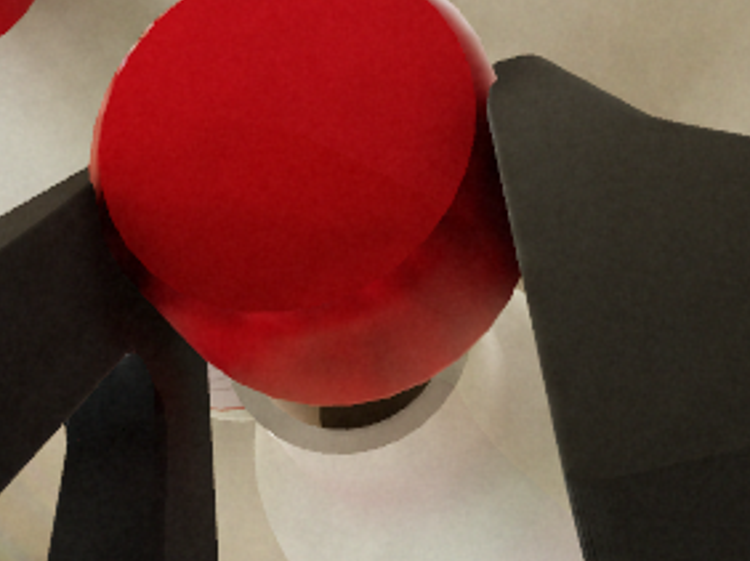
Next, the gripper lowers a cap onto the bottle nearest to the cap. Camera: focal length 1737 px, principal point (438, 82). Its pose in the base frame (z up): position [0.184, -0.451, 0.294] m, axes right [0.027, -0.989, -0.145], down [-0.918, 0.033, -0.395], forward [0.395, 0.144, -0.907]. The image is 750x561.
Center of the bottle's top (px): (346, 326)
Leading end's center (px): (343, 215)
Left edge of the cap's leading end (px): (156, 227)
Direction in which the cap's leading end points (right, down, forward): [0.19, 0.42, 0.89]
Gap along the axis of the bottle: 33.6 mm
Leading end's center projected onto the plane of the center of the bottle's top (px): (423, 348)

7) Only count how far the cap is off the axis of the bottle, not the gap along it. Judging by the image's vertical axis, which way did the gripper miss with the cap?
Down

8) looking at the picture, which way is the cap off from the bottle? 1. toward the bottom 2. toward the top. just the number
1

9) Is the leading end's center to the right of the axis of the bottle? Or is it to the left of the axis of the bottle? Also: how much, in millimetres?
Right, 6.5 mm

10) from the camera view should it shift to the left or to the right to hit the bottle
to the left

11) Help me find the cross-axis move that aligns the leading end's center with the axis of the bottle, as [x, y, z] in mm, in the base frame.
[1.9, 6.5, 0.0]

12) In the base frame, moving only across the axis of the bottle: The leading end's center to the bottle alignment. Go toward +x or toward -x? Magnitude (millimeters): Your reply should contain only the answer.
+x, 1.9 mm

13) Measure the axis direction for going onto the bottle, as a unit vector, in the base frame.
[0.00, 0.00, -1.00]

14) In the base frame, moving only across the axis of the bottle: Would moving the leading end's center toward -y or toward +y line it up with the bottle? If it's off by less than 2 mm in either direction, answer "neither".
+y

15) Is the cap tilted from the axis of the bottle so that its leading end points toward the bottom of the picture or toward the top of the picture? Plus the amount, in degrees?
Down, 1.9°

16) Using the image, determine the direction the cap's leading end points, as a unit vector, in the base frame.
[-0.03, -0.04, -1.00]
